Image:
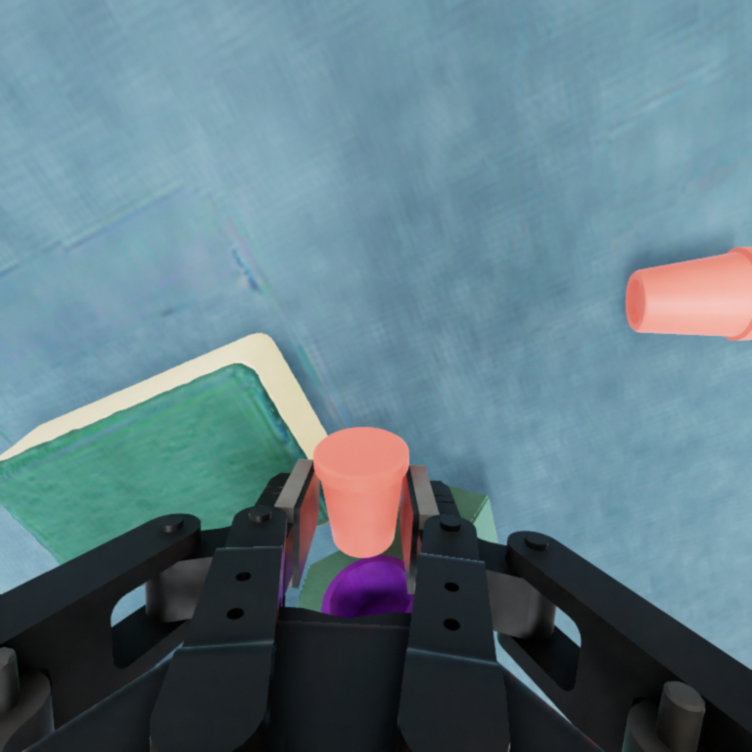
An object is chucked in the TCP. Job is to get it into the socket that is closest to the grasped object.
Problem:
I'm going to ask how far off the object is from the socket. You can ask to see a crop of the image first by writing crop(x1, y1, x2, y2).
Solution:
crop(230, 460, 520, 750)
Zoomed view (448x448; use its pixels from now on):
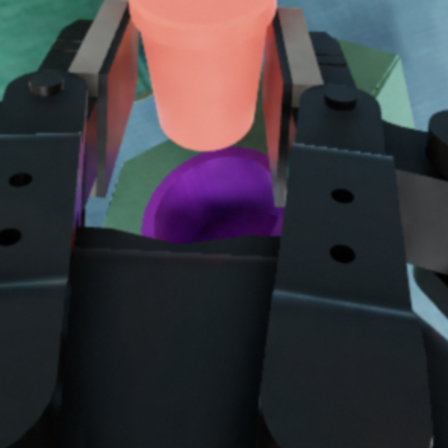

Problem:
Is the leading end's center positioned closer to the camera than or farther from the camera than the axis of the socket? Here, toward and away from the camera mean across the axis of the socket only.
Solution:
farther

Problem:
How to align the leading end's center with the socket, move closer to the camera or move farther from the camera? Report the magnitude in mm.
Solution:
closer, 10.7 mm

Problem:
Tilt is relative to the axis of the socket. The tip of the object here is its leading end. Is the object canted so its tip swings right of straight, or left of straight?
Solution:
Left

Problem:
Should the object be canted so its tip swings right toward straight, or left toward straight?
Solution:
Right

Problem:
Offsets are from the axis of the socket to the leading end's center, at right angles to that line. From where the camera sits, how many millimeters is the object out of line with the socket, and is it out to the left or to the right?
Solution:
5.0 mm, to the right

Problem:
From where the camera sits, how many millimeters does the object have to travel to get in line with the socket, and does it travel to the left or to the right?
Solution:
5.0 mm, to the left
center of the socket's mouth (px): (216,210)
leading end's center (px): (206,117)
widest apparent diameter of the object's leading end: 95 px
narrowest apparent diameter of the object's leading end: 68 px
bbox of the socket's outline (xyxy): [153, 156, 280, 271]
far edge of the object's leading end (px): (194,87)
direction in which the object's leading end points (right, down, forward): [0.01, 0.92, 0.40]
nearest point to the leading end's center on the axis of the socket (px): (197,162)
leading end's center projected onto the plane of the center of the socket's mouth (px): (224,164)
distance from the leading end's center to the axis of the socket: 11.8 mm
